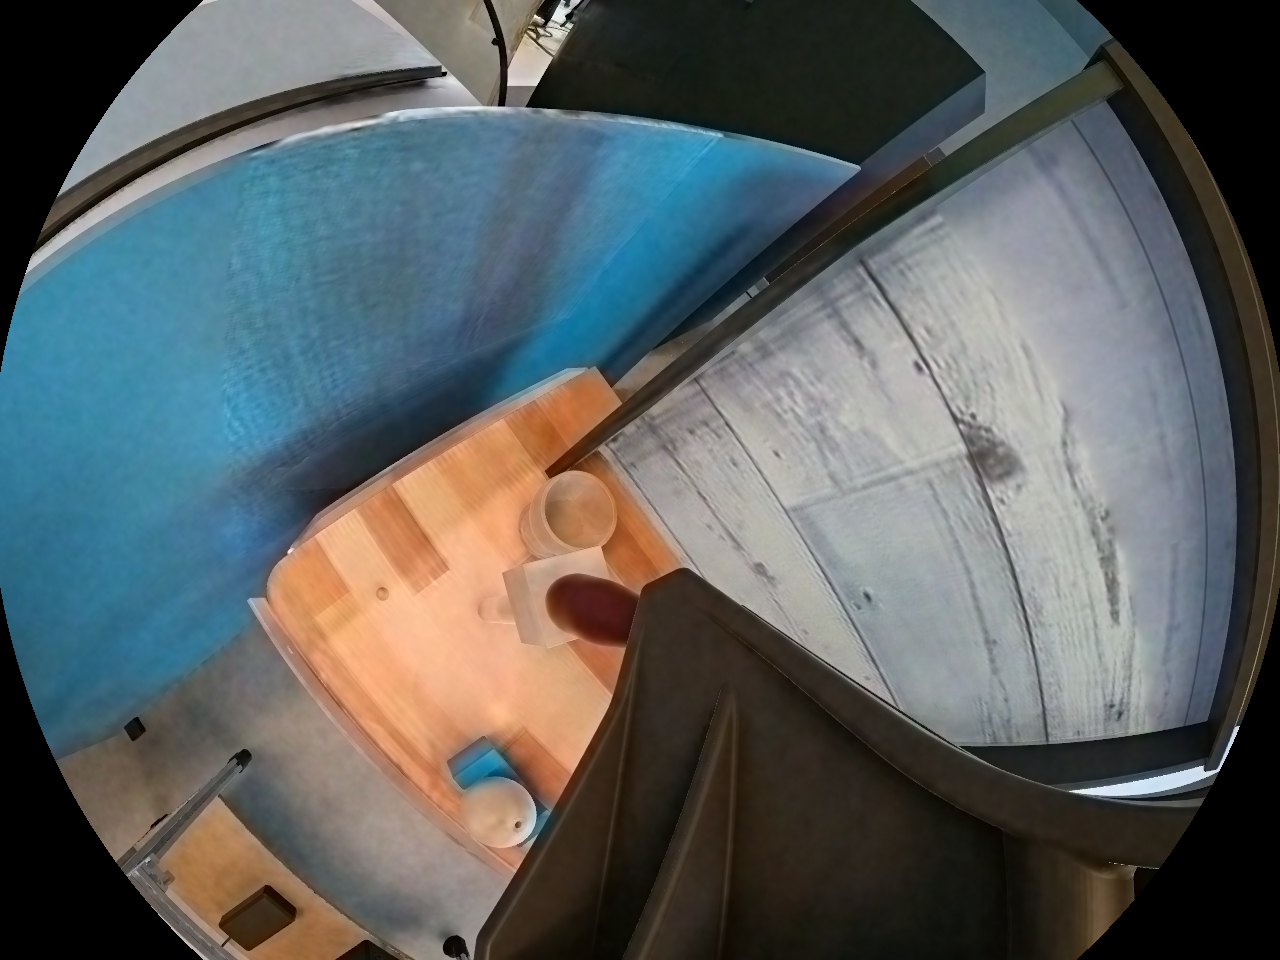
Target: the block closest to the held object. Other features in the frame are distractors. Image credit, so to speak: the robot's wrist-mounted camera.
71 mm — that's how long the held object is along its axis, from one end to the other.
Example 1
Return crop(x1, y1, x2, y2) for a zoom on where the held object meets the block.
crop(450, 520, 690, 760)
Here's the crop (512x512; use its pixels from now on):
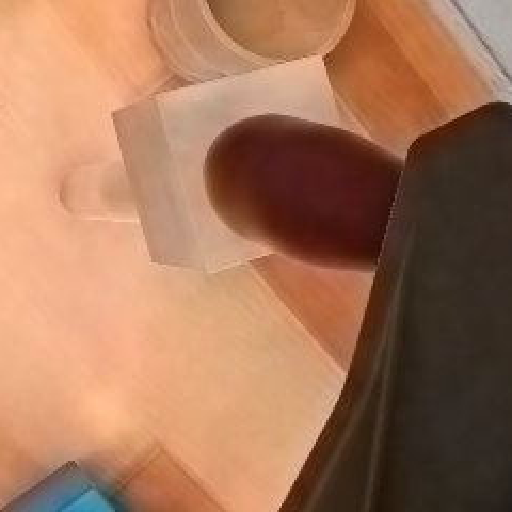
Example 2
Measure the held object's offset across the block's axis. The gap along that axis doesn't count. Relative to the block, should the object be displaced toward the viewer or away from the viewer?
Away from the viewer
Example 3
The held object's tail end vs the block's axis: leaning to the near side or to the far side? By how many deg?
Far side, 4°
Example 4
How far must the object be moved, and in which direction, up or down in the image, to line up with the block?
1.5 mm up
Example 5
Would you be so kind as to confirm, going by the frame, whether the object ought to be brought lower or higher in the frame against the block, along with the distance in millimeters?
Higher, 1.5 mm
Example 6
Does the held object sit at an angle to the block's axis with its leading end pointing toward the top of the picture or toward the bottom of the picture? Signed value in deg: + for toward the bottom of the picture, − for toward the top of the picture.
-12
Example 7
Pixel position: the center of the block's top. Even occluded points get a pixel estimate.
(266, 159)
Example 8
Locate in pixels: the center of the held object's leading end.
(249, 171)
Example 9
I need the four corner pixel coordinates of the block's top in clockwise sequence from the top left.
(154, 92), (323, 51), (371, 219), (206, 275)
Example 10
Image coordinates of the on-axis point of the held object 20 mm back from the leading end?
(318, 195)
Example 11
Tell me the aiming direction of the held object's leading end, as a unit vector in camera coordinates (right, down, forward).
[-0.58, 0.08, 0.81]
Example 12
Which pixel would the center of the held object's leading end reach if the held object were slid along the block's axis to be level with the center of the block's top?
(240, 172)
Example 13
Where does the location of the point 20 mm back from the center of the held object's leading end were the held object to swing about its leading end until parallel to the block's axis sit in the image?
(307, 165)
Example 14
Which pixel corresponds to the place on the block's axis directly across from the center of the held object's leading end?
(276, 158)
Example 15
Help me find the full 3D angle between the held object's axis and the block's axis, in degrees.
12°
